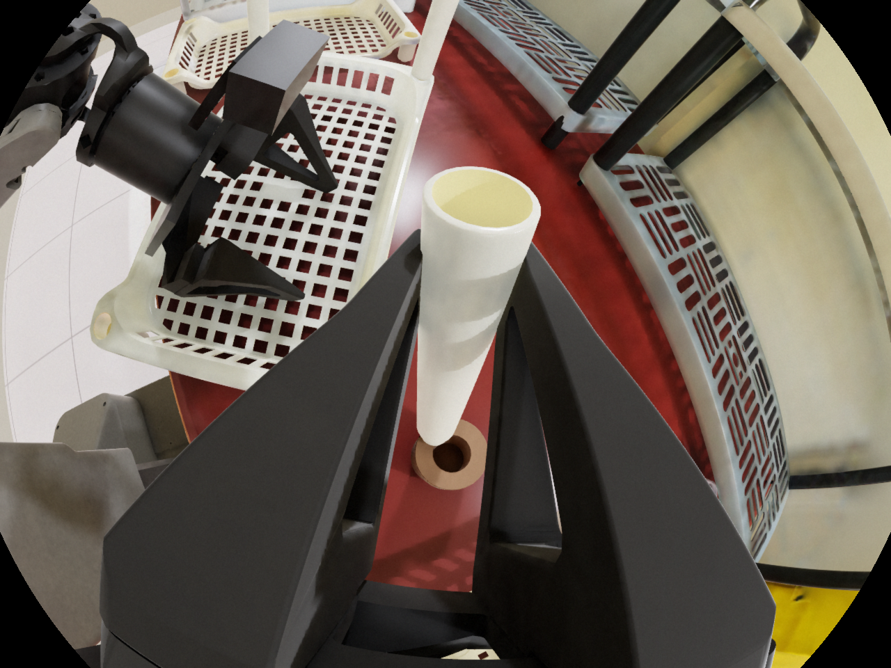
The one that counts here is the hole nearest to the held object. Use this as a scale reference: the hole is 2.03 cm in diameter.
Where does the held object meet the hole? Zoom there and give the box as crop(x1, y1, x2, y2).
crop(360, 350, 500, 490)
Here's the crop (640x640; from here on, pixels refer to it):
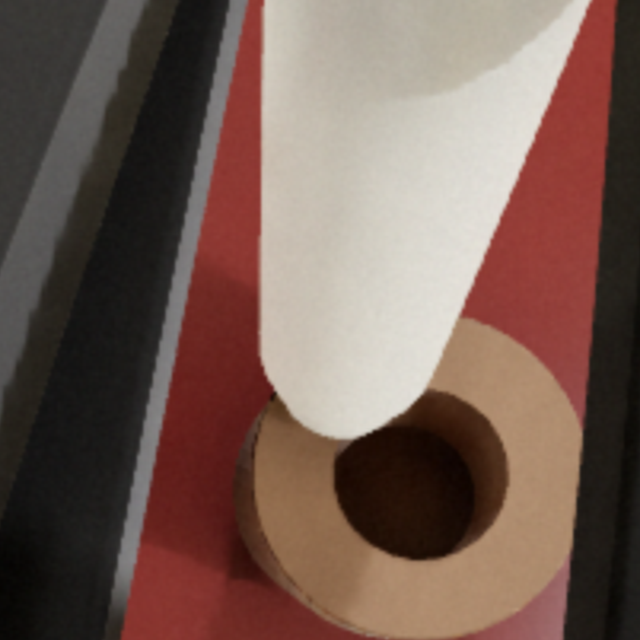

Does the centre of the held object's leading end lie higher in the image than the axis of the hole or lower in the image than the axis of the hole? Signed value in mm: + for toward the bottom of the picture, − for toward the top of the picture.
-11.2

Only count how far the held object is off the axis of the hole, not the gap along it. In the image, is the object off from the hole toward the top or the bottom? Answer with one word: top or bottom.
top

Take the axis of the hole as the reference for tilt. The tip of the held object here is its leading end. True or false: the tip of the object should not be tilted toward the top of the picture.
False

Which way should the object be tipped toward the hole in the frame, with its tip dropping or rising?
rising

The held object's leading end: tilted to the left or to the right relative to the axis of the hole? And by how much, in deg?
left, 1°

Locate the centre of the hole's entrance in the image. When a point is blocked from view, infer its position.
[421, 474]

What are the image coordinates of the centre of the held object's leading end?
[341, 376]

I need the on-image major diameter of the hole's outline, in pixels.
177 px

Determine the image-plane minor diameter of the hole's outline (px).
171 px

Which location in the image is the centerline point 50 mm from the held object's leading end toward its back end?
[373, 226]

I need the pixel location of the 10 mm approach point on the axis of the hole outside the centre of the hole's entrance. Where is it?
[428, 465]

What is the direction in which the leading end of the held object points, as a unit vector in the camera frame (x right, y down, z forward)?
[-0.08, 0.53, 0.85]

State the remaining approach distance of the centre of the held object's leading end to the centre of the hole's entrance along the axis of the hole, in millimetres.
Unclear when looking along the axis: probably 0 to 18 mm. A look from the side would settle it.

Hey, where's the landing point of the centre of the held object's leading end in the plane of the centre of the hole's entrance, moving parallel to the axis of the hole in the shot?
[341, 379]

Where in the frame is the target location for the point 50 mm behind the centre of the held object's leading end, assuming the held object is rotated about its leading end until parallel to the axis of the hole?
[362, 282]
